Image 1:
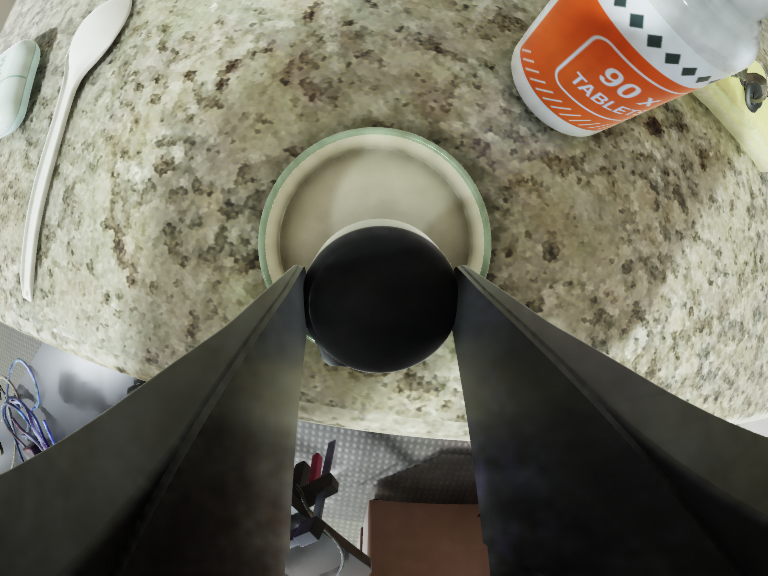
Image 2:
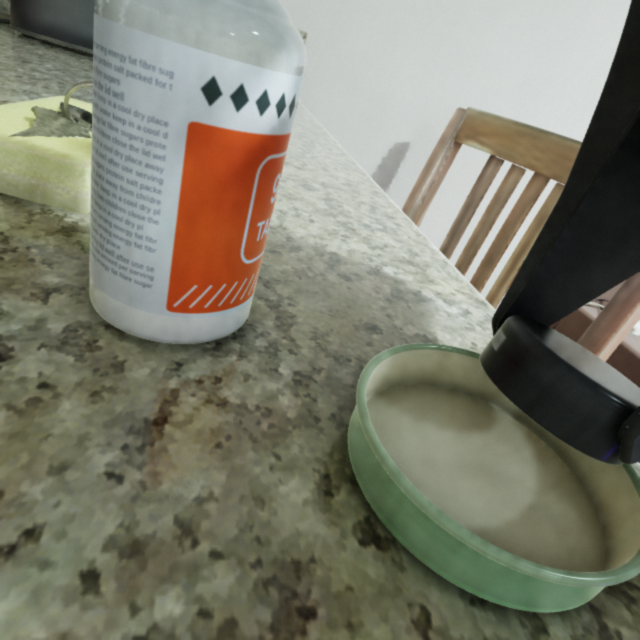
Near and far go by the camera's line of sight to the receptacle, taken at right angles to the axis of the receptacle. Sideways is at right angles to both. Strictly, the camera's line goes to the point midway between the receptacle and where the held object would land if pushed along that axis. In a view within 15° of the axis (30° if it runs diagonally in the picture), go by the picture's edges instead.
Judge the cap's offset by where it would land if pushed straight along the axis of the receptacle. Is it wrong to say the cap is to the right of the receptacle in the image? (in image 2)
No

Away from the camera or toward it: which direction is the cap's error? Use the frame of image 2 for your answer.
Away from the camera.

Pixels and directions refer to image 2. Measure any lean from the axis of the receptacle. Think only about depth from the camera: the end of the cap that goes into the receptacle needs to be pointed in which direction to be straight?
Away from the camera

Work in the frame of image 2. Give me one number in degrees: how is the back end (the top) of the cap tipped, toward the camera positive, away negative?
-12°

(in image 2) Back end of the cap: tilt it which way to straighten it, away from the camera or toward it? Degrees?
Toward the camera, 12°

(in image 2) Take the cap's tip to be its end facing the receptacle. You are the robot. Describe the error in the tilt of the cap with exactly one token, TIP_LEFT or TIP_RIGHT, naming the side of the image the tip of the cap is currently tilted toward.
TIP_LEFT

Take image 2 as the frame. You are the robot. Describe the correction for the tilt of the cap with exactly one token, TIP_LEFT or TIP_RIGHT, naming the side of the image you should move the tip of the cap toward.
TIP_RIGHT
